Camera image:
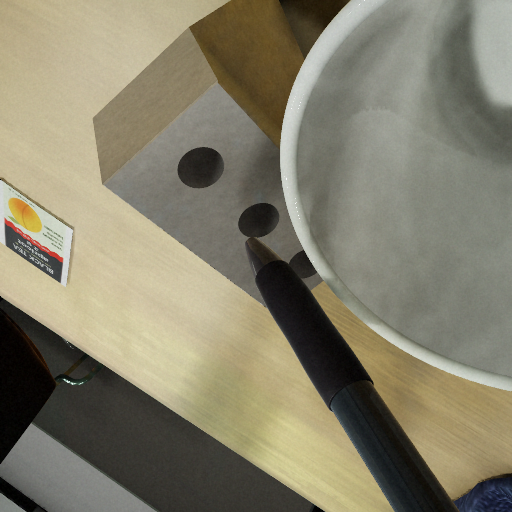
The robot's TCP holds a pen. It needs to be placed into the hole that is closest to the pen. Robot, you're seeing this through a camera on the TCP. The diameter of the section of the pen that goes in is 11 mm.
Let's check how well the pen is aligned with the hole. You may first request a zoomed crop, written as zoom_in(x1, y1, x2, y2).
zoom_in(160, 160, 330, 330)
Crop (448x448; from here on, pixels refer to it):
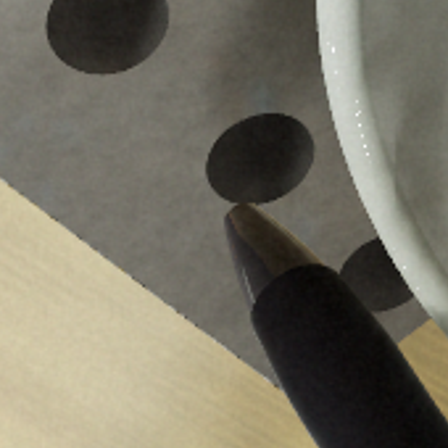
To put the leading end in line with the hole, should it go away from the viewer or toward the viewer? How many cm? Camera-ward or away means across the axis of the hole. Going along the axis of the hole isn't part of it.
0.21 cm away
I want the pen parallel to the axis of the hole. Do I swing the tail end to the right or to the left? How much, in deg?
7° left
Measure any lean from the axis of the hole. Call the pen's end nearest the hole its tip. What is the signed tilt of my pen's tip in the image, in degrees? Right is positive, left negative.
-7°
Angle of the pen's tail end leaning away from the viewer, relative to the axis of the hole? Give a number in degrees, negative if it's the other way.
3
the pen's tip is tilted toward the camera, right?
yes
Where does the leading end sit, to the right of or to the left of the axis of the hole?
left
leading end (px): (240,216)
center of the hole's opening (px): (260,160)
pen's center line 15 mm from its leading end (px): (301,311)
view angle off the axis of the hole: 40°
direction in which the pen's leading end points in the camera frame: [-0.39, -0.62, 0.68]
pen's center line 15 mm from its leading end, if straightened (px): (282,313)
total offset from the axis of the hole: 0.48 cm
